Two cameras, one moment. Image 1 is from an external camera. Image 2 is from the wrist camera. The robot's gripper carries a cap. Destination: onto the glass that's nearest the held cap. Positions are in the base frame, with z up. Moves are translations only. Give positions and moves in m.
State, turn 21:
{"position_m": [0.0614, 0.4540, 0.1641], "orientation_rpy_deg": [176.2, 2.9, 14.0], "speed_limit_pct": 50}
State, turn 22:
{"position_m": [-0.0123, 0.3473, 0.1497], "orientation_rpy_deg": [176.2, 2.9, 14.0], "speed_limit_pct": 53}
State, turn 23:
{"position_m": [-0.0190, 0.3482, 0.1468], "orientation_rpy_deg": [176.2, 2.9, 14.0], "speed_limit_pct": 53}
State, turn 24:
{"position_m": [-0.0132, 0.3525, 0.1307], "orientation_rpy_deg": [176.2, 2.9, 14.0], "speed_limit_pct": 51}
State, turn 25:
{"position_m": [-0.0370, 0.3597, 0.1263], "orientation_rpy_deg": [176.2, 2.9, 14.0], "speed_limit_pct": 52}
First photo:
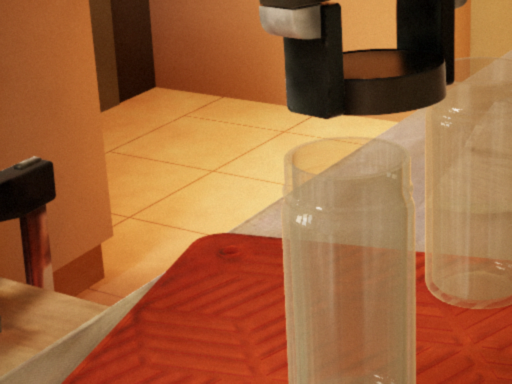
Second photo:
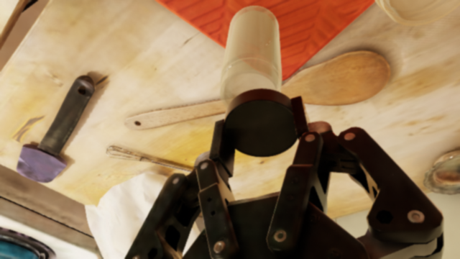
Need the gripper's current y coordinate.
0.3597 m
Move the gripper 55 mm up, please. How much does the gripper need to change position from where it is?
[0.0000, 0.0000, 0.0550]
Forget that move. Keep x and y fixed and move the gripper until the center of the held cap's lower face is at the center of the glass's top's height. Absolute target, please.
[-0.0370, 0.3597, 0.1049]
